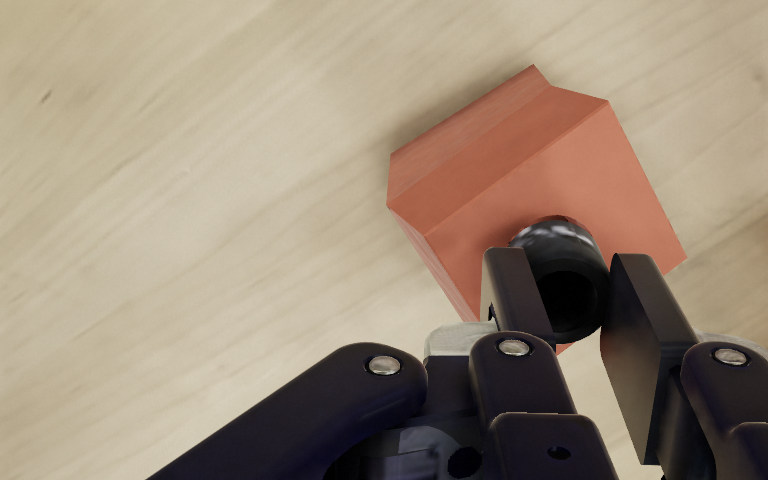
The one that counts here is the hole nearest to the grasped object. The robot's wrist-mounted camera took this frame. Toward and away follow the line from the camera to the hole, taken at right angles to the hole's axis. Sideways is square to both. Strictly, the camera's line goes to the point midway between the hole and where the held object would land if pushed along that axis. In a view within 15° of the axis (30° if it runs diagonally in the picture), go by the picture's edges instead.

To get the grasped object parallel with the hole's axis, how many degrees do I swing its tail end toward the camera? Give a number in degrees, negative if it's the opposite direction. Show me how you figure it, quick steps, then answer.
Leading end at (551, 265)
10 mm back along its center line: (557, 286)
If it were straight, that would be at (574, 281)
The difference has a component of 9.3 px toward the camera
At about 4.28 px/mm, that's 9.3 / 4.28 = 2.2 mm
Its tail end leans asin(2.2 / 10) = 13° that way, so its leading end points away from the camera
Answer: -13
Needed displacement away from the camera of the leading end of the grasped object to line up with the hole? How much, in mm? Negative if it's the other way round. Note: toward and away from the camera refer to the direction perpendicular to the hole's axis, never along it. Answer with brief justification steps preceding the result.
Leading end at (551, 265), hole at (548, 267)
Gap along the axis ≈ 7.0 mm
Pushed straight in, it lands at (536, 255)
Its miss has a component of 17.3 px toward the camera
Scale that way ≈ 3.98 px/mm
Offset = 17.3 / 3.98 = 4.3 mm
Answer: 4.3
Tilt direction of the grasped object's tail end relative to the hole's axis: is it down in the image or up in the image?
down
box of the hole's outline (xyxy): [498, 214, 597, 319]
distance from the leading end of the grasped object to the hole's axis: 4.4 mm
